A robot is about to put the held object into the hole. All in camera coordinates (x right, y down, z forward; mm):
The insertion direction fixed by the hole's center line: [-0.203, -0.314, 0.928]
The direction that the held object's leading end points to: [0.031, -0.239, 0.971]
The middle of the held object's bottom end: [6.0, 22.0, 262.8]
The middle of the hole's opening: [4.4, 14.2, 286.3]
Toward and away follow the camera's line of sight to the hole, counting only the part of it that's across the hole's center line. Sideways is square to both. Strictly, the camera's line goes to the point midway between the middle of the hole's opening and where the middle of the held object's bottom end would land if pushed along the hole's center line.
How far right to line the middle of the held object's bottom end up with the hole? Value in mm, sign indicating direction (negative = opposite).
3
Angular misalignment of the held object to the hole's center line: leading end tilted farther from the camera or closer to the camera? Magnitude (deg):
10.8° farther
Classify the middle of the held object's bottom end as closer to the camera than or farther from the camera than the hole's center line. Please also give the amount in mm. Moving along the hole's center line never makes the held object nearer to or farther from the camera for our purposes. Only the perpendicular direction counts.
2 mm closer
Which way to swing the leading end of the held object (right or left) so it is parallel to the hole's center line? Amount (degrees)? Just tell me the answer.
9.5° left
